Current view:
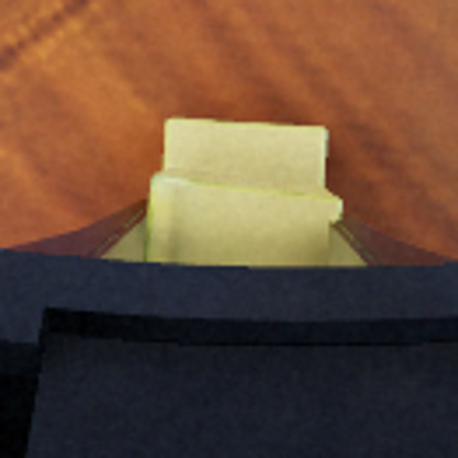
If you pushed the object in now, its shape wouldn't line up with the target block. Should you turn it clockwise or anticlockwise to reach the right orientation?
Turn it anticlockwise.

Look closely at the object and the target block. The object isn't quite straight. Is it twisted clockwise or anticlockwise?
clockwise

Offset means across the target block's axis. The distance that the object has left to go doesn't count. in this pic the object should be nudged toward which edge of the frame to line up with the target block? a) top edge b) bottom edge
a
